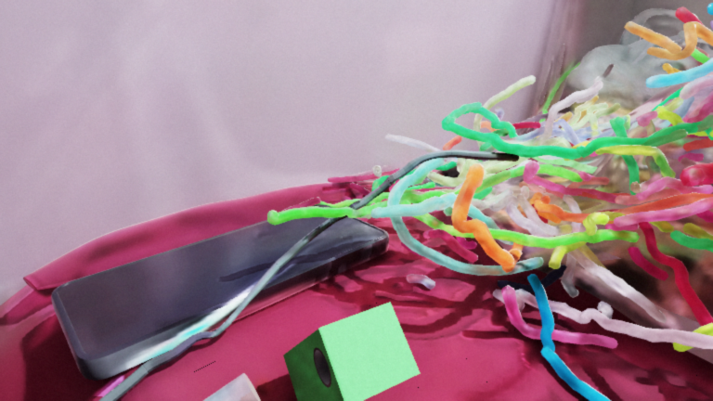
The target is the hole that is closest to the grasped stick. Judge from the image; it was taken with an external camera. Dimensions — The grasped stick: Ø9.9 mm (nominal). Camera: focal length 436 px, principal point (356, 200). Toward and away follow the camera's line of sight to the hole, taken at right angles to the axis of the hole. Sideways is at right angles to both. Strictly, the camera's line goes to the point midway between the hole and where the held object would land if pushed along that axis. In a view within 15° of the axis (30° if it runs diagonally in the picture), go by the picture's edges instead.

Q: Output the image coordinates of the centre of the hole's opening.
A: (322, 367)

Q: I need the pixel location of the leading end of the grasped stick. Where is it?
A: (252, 387)

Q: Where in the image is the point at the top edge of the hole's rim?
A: (316, 350)

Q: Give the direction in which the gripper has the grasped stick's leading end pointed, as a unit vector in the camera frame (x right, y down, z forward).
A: [0.82, -0.50, 0.29]

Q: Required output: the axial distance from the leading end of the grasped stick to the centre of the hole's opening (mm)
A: 21.3 mm

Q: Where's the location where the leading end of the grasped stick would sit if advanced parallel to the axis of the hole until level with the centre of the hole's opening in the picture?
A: (317, 361)

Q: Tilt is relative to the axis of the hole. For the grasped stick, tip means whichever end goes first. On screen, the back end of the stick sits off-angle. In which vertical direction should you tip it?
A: Up

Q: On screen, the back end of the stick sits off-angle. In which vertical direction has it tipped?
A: Down

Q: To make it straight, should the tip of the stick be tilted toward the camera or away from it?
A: The tip should be tilted 16° away from the camera.

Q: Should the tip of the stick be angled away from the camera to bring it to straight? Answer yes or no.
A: yes

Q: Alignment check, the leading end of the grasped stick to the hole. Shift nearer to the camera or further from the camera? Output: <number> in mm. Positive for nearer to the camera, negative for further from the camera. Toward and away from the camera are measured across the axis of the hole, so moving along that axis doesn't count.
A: 2.3

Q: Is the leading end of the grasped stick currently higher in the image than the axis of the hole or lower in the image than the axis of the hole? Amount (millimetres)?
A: higher, 2.1 mm

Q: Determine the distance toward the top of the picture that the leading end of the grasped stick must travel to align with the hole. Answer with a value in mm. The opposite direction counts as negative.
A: -2.1

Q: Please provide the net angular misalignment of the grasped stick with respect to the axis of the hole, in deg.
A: 21 deg
